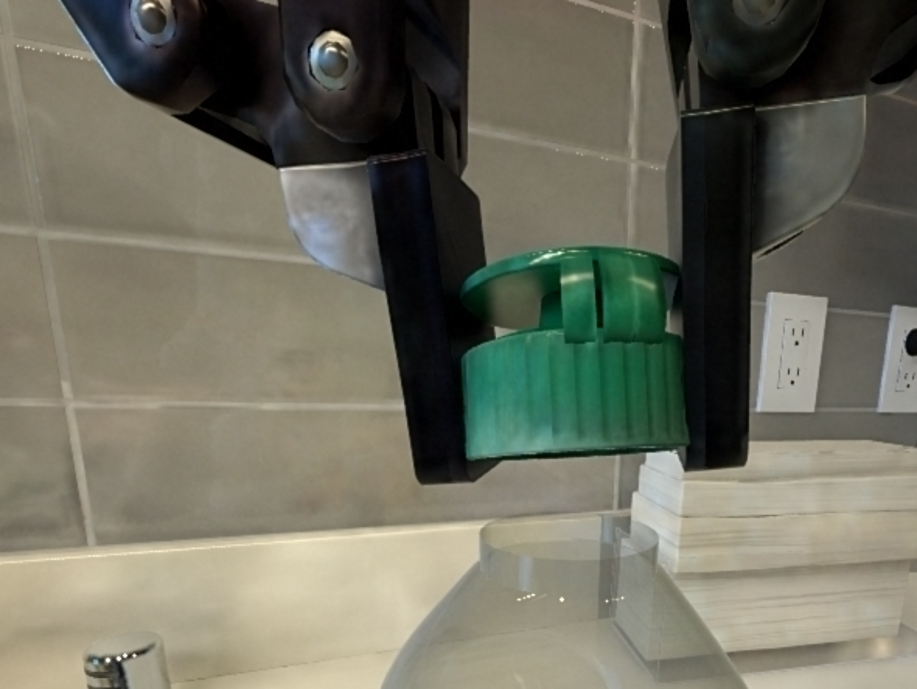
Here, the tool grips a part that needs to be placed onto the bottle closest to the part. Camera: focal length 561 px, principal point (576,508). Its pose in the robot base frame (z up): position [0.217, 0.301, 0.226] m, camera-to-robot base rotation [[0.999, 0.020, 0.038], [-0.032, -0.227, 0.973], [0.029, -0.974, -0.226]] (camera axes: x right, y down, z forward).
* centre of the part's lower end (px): (582,454)
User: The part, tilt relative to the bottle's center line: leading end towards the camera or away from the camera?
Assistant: towards
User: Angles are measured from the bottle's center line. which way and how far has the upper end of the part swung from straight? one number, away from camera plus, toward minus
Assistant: +9°
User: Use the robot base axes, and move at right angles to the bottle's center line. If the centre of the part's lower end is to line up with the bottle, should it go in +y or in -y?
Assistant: -y
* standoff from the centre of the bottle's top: 14.3 mm
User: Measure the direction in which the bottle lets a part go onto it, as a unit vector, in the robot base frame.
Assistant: [0.00, 0.00, -1.00]
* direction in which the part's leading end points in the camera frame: [0.06, 1.00, 0.06]
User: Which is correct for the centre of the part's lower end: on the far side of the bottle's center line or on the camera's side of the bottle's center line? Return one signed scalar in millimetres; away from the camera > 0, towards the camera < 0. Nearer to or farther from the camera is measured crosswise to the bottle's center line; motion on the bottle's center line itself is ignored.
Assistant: +1.5
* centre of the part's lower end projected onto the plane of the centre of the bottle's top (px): (579,559)
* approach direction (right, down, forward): [-0.03, 0.97, 0.23]
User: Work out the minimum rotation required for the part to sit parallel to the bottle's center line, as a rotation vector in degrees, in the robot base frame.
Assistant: [10, 4, 0]
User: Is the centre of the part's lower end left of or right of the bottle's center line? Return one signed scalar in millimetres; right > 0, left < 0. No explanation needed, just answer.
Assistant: +1.4
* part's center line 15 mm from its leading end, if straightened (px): (586,332)
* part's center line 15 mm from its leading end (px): (576,336)
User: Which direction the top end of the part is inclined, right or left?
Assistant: It is inclined to the left.
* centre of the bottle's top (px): (568,563)
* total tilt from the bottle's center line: 11°
